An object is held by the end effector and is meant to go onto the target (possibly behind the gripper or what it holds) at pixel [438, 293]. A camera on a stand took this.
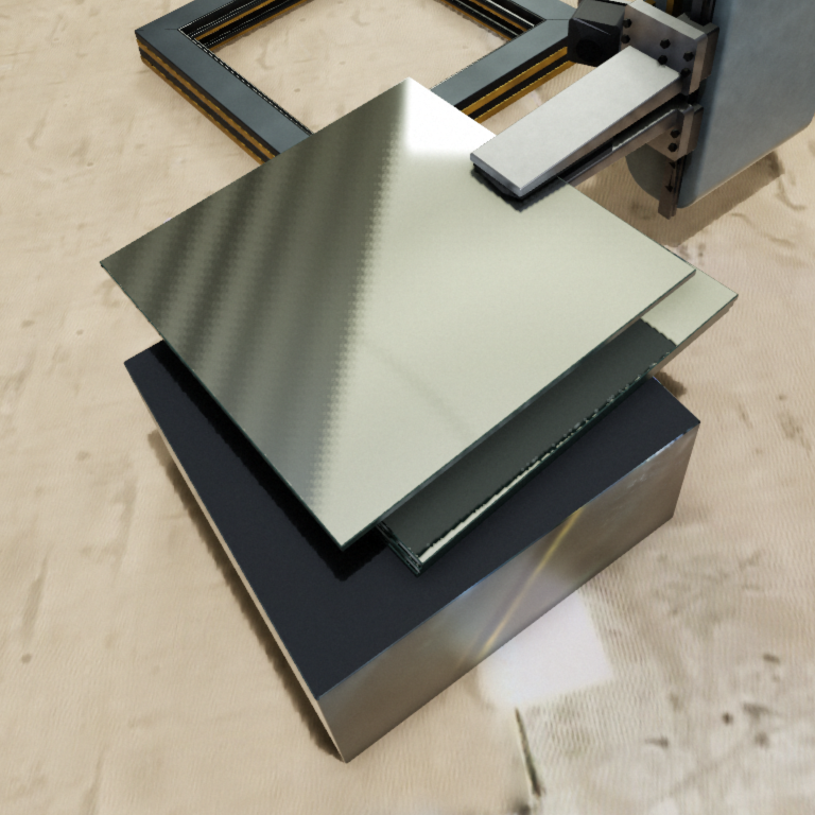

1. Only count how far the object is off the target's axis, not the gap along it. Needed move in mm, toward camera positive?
-3 mm
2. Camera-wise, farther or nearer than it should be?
Nearer
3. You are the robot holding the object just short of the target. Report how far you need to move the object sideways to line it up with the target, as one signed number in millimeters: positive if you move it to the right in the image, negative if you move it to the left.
+21 mm
